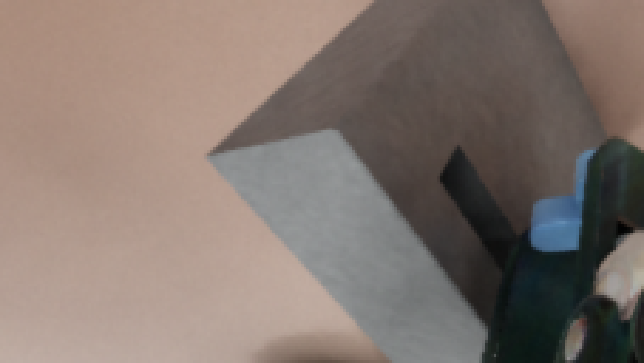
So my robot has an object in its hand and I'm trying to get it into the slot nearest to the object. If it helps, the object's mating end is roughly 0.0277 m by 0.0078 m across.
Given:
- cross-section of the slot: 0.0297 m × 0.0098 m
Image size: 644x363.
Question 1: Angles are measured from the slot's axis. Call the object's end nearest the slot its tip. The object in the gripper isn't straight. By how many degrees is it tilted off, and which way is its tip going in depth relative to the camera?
16°, tip toward the camera
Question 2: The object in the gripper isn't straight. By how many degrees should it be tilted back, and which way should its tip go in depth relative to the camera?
16°, tip away from the camera
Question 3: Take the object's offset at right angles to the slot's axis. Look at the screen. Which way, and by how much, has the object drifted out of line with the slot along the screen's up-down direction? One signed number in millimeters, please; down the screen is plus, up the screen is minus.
+4.7 mm
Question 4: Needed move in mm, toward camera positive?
5.0 mm
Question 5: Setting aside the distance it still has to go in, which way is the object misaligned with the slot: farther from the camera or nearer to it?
Farther
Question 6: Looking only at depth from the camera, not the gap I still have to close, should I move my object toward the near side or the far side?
Toward the near side.
